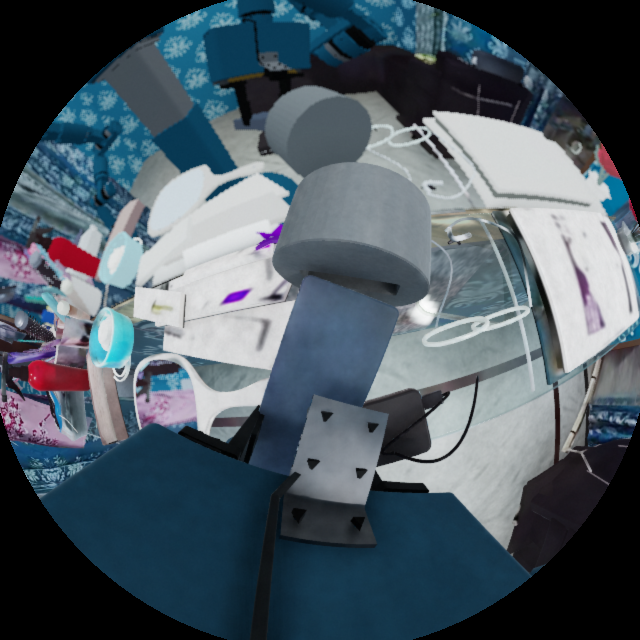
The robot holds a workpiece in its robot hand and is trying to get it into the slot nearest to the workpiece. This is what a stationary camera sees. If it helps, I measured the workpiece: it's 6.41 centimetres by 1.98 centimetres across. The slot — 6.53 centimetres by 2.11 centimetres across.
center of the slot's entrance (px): [349, 282]
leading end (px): [352, 291]
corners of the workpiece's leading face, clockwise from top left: [307, 273], [399, 308], [389, 307], [308, 276]
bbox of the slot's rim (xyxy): [298, 269, 400, 295]
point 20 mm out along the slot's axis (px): [343, 311]
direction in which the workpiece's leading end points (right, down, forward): [0.34, -0.94, -0.06]
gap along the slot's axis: 6.5 mm
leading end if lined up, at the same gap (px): [347, 291]
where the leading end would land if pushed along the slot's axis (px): [354, 282]
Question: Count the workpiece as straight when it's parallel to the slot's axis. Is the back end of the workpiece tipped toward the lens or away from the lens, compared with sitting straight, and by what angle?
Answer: Away from the lens, 13°
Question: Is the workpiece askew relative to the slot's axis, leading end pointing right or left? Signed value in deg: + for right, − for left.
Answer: 9
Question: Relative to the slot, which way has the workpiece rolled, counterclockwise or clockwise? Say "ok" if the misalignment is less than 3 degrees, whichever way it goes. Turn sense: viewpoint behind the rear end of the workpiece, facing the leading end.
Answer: clockwise
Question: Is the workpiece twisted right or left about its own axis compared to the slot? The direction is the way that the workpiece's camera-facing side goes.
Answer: right
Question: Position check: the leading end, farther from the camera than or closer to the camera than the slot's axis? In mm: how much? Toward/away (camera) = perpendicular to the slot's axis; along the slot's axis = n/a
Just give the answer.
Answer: closer, 2.4 mm
